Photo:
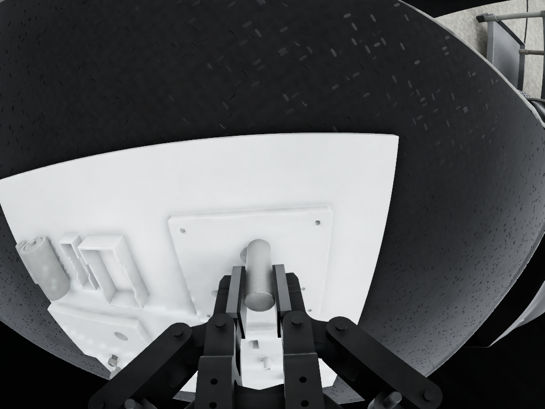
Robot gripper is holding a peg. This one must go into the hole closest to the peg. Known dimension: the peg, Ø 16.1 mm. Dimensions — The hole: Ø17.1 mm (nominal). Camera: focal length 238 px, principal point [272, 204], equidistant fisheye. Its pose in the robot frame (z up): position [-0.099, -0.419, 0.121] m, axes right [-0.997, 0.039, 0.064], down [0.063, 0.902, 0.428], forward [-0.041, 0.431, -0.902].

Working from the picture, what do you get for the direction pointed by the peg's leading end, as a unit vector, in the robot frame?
[-0.01, 0.02, -1.00]
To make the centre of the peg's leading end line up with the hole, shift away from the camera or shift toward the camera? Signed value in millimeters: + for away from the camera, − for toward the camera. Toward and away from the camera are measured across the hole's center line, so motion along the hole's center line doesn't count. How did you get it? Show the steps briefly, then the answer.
Leading end at [259, 248], hole at [252, 255]
Gap along the axis ≈ 0.6 mm
Pushed straight in, it lands at [259, 248]
Its miss has a component of 7.9 px toward the camera
Scale that way ≈ 1.15 px/mm
Offset = 7.9 / 1.15 = 6.9 mm
Final answer: 6.9
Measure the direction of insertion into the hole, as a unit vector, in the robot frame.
[0.00, 0.00, -1.00]
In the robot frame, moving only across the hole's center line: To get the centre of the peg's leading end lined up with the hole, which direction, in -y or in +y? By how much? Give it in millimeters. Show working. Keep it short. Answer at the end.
Move right ≈ -4.6 mm, along [-1.00, 0.07, 0.00]
Move away from the camera ≈ 6.8 mm, along [0.07, 1.00, 0.00]
y: -4.6 × 0.07 + 6.8 × 1.0 = 6.5 mm
Final answer: +y, 6.5 mm
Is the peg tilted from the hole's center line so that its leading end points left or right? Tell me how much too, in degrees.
right, 1 degree
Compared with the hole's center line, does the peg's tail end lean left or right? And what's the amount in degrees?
left, 1 degree
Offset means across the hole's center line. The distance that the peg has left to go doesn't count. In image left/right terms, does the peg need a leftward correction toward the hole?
Yes
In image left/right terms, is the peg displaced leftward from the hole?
No
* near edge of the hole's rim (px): [252, 245]
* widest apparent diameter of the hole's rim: 25 px
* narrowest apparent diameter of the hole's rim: 19 px
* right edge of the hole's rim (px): [264, 255]
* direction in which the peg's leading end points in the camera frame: [-0.05, -0.41, 0.91]
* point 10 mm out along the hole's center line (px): [252, 265]
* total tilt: 1 degree
